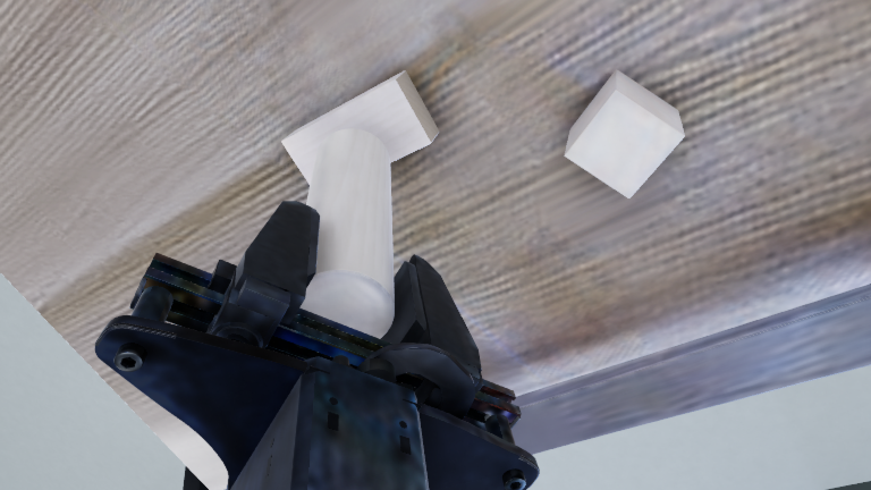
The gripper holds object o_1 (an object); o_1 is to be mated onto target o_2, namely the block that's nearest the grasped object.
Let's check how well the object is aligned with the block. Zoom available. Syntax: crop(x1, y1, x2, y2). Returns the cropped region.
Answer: crop(150, 0, 570, 420)
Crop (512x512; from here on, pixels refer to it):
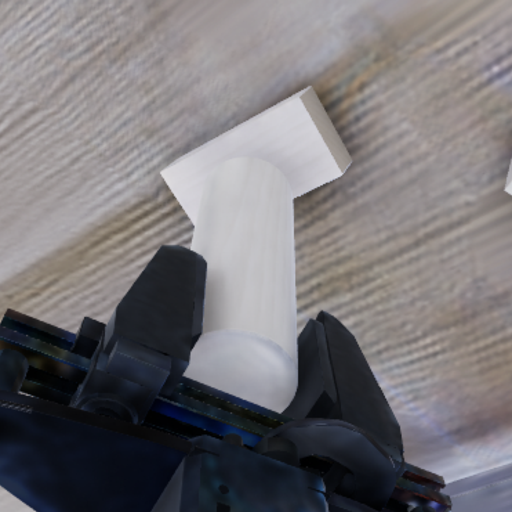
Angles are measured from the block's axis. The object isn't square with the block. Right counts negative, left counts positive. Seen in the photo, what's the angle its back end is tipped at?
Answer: -18.3°
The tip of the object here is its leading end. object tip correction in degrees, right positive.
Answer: 18.3
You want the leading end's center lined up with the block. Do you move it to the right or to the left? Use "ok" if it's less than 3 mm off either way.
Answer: Left
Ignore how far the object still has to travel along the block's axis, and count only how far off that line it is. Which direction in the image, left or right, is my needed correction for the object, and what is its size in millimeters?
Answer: Left, 5.1 mm
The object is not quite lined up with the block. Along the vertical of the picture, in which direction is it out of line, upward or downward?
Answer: Downward
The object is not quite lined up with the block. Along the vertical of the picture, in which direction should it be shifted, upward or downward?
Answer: Upward
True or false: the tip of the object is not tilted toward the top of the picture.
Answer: False
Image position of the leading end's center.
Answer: [247, 199]
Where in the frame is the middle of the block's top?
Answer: [247, 173]
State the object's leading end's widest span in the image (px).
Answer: 92
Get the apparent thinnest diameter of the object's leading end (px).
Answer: 81
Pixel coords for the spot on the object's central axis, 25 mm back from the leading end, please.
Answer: [244, 237]
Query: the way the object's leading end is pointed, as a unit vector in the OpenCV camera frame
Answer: [-0.07, -0.56, 0.82]
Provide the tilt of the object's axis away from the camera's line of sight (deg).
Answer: 26.9
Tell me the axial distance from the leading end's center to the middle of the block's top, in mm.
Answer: 14.5
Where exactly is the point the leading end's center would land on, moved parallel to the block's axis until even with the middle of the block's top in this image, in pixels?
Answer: [262, 183]
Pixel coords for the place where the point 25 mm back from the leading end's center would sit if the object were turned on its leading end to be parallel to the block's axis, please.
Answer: [217, 230]
